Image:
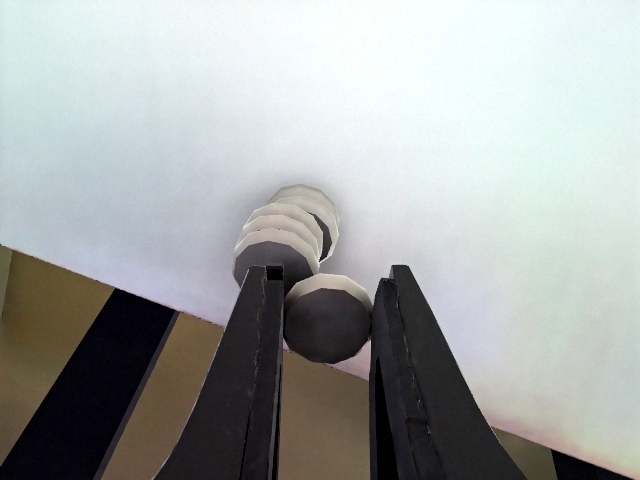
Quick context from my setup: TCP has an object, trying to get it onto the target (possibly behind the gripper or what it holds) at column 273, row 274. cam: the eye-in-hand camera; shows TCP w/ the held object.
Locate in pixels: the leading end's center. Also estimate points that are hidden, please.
(326, 314)
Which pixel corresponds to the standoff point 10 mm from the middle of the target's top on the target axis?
(262, 309)
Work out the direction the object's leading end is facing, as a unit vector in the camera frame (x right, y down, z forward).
[-0.02, -0.36, 0.93]
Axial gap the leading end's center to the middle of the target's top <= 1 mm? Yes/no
no
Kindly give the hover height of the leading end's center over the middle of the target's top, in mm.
8.0
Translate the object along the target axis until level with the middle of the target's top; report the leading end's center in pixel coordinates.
(331, 286)
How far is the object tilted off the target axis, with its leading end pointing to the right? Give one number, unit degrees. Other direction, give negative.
-5
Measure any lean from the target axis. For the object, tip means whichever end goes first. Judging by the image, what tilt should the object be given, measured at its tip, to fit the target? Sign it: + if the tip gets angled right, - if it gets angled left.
5°
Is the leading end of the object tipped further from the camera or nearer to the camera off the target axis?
further
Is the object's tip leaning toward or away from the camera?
It's leaning away from the camera.
